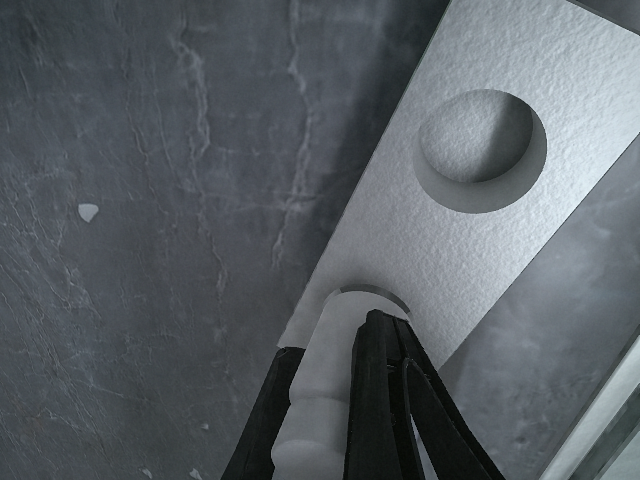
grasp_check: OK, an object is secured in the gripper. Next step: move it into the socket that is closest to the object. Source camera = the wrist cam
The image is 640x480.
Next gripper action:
Tilt the object's rear end 8° toward the viewer, pivoting on its leading end. Shift the object 2.9 mm away from the viewer. Then push it straight in.
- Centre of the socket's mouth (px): (366, 325)
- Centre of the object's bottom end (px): (367, 322)
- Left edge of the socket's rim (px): (320, 309)
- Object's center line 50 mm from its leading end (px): (322, 472)
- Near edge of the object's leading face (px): (377, 291)
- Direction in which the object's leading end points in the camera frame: [0.30, -0.56, 0.77]
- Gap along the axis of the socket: 2.0 mm
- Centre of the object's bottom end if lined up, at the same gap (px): (365, 328)
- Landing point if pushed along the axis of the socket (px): (369, 318)
